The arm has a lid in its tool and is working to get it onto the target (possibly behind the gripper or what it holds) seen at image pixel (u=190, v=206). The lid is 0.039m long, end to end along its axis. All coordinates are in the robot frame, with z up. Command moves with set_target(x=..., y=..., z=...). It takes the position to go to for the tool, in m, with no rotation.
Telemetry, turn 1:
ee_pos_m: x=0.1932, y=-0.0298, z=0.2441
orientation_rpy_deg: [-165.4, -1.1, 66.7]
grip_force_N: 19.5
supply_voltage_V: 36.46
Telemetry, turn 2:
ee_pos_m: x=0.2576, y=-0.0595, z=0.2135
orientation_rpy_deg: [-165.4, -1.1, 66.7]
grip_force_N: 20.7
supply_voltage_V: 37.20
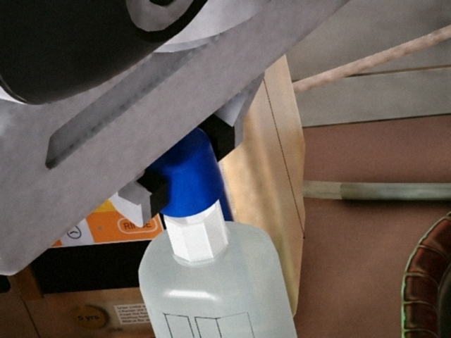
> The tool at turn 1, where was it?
x=0.1932, y=-0.0298, z=0.2441
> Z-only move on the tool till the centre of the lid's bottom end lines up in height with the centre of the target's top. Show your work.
Now at x=0.2576, y=-0.0595, z=0.2135
Move by x=0.0000, y=0.0000, z=-0.0033
x: 0.2576 + 0.0000 = 0.2576
y: -0.0595 + 0.0000 = -0.0595
z: 0.2135 - 0.0033 = 0.2102
Answer: set_target(x=0.2576, y=-0.0595, z=0.2102)
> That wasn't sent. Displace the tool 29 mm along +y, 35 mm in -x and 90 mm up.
set_target(x=0.2226, y=-0.0305, z=0.3035)
